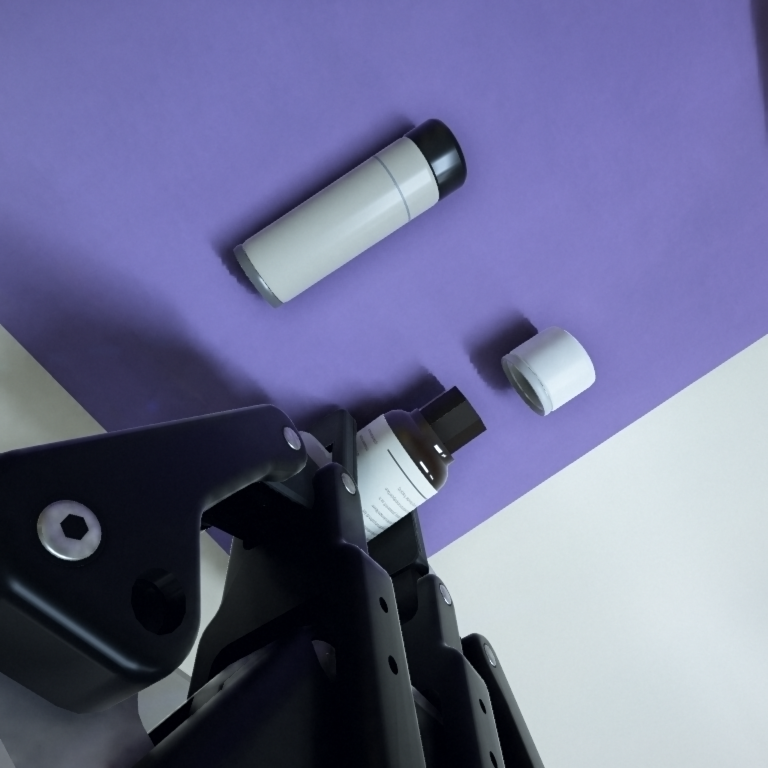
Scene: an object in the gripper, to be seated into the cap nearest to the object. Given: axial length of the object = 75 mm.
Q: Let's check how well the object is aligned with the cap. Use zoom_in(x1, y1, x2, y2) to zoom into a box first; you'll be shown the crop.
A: zoom_in(340, 250, 680, 590)
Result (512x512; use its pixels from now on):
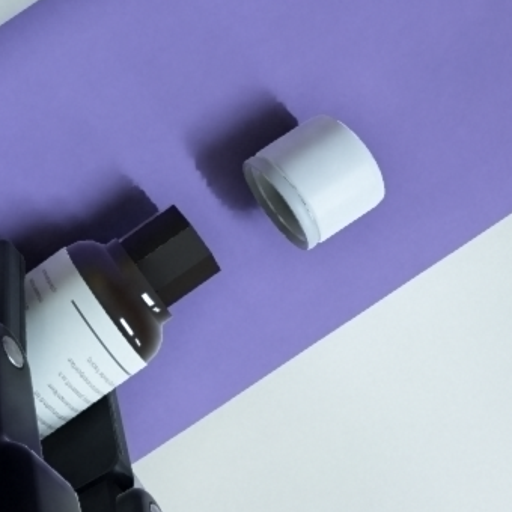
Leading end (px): [195, 235]
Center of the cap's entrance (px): [274, 206]
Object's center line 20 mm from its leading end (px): [112, 294]
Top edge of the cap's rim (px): [246, 166]
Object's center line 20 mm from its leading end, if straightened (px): [110, 291]
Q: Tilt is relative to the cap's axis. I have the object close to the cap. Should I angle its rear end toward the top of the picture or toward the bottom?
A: Top
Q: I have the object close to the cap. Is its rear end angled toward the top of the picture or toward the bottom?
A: Bottom
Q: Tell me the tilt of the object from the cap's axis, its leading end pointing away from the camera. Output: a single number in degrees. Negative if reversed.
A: -1
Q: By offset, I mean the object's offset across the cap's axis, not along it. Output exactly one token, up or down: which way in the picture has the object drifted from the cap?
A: up
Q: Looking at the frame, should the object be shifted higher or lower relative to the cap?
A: Lower
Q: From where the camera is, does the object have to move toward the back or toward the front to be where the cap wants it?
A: back
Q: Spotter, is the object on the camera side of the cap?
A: Yes
